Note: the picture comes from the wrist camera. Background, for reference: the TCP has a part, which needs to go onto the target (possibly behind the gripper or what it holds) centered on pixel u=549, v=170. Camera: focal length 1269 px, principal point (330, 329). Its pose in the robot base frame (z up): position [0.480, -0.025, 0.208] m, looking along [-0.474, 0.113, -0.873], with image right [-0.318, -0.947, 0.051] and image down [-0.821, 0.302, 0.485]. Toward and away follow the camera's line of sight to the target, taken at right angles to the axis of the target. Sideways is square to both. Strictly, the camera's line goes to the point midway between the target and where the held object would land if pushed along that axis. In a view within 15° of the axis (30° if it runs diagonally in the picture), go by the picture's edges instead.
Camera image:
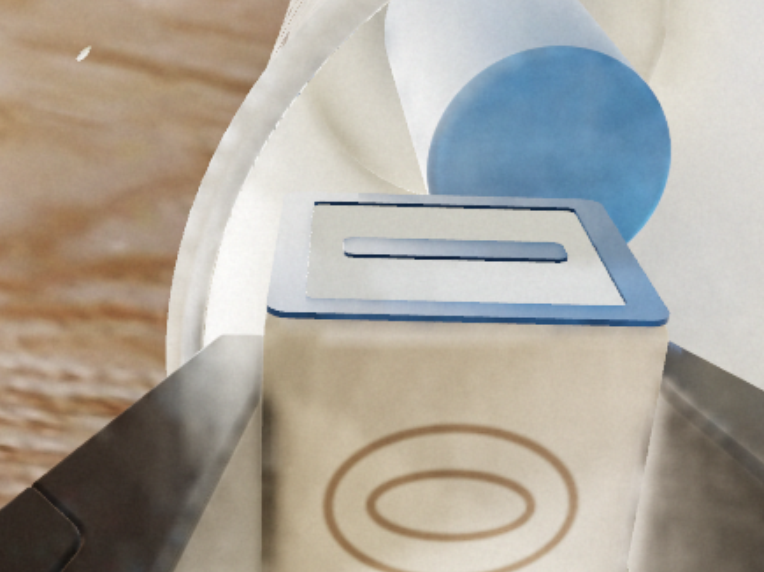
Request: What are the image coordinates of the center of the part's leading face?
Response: (428, 343)
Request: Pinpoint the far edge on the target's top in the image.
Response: (585, 273)
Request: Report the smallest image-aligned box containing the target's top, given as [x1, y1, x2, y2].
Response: [427, 48, 672, 280]
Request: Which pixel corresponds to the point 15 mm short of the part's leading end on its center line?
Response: (442, 421)
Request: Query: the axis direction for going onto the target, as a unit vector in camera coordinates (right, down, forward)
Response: [-0.05, -0.48, 0.87]
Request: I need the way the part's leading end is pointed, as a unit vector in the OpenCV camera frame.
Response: [-0.02, -0.44, 0.90]
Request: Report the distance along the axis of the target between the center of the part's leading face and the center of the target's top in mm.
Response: 33.4 mm
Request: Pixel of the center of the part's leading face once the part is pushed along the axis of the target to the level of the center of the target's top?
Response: (395, 205)
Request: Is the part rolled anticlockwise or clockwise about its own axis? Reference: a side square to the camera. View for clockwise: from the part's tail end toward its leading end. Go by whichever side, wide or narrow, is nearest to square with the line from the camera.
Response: Clockwise
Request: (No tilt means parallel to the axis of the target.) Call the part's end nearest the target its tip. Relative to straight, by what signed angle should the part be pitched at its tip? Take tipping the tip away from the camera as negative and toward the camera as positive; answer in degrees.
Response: +3.5°
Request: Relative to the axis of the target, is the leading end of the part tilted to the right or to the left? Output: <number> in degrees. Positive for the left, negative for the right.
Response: -0.7
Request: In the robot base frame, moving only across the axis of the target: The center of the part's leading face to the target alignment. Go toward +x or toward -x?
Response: -x
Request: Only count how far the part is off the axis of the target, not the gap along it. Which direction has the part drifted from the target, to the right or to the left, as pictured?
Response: It has drifted to the left.
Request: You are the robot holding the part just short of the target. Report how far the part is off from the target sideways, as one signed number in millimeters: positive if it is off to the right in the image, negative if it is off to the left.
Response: -18.6 mm
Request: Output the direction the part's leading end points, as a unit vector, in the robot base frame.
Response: [-0.06, -0.02, -1.00]
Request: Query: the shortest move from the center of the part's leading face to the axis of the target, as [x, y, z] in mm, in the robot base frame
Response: [-1.9, -18.7, 0.0]
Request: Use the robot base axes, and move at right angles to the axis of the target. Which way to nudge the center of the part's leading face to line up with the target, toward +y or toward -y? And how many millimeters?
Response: 18.7 mm -y
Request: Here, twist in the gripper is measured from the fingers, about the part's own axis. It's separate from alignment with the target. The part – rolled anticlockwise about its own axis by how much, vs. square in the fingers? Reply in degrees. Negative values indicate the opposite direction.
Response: -1.5
